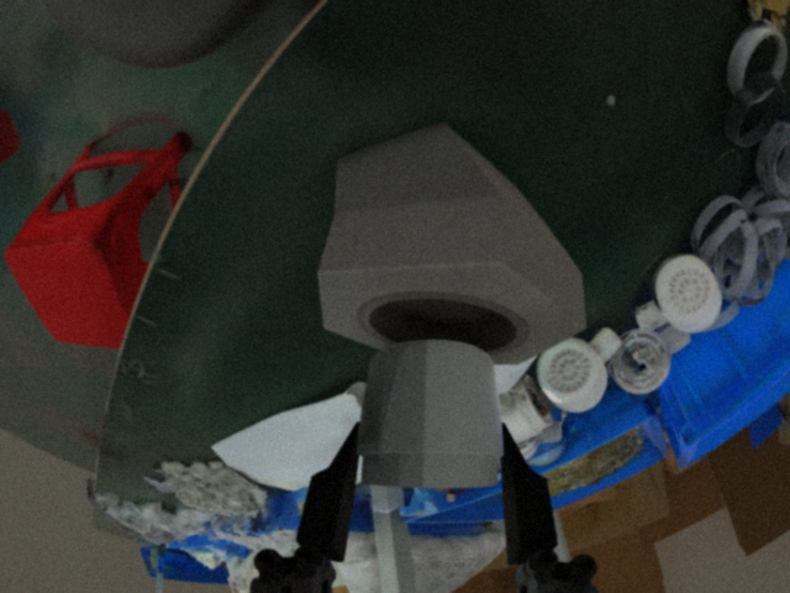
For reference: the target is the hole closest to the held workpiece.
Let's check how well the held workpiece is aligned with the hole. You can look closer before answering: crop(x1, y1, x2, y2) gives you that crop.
crop(330, 190, 630, 490)
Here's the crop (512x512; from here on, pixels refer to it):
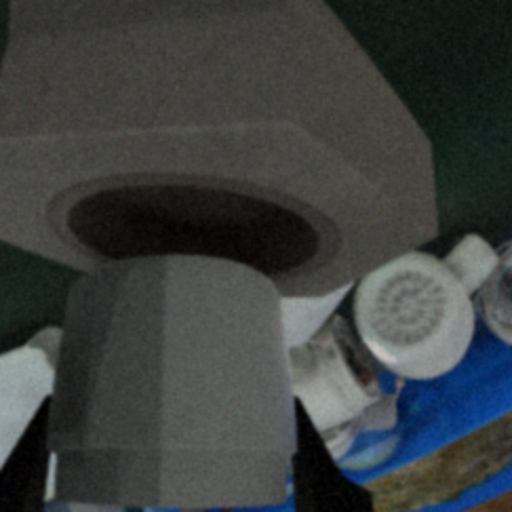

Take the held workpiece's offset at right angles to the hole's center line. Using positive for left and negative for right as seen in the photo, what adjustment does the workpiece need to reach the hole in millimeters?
-3 mm
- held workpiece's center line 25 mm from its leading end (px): [172, 383]
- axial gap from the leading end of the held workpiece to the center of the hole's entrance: 6 mm

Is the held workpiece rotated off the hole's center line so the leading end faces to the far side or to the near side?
far side

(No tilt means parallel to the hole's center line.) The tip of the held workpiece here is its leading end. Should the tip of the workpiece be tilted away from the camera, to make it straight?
No
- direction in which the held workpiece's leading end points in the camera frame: [0.05, -0.87, 0.49]

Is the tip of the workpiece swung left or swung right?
It's swung left.
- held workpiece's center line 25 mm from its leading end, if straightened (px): [161, 383]
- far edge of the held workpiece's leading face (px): [172, 317]
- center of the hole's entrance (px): [192, 240]
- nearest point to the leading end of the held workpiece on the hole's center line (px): [189, 263]

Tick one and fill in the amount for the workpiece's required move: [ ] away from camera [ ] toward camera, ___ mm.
Toward camera, 23 mm

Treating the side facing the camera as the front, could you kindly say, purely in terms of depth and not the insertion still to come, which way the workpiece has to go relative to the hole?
Toward the front
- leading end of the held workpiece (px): [174, 289]
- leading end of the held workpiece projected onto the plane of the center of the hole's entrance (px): [176, 268]
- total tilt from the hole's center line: 7.7 degrees
